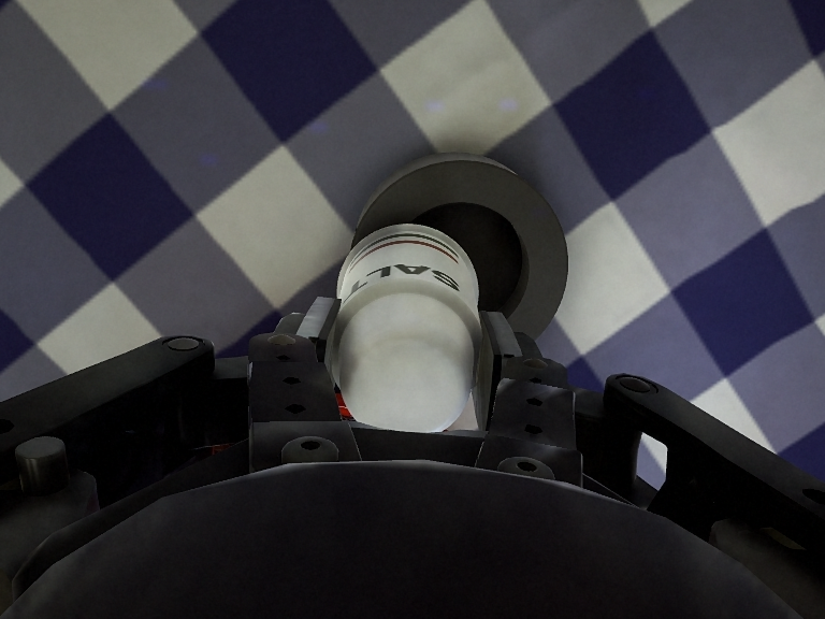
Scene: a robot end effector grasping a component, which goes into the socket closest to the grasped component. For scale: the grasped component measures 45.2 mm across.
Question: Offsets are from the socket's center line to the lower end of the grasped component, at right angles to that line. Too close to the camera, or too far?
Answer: Too far.

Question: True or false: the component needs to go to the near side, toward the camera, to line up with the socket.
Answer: True

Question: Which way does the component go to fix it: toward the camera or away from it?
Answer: Toward the camera, 2.1 mm.

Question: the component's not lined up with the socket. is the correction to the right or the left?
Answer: to the right

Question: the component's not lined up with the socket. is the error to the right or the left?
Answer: to the left

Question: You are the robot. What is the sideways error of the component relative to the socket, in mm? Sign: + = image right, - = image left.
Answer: -17.4 mm
